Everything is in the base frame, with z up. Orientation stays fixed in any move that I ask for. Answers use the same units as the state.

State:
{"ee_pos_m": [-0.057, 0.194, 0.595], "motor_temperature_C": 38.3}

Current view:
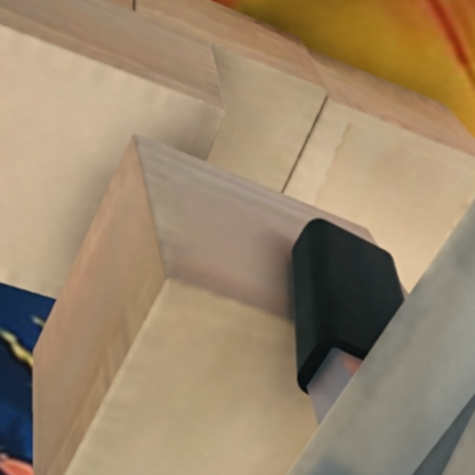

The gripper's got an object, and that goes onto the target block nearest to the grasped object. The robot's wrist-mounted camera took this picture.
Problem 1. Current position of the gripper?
[-0.057, 0.194, 0.595]
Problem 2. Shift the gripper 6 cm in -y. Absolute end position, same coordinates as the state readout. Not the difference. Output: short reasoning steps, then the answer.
Now at [-0.057, 0.194, 0.595]
Move by [0.000, -0.060, 0.000]
x: -0.057 + 0.000 = -0.057
y: 0.194 - 0.060 = 0.134
z: 0.595 + 0.000 = 0.595
Final answer: [-0.057, 0.134, 0.595]
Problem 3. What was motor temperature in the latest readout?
38.3 C
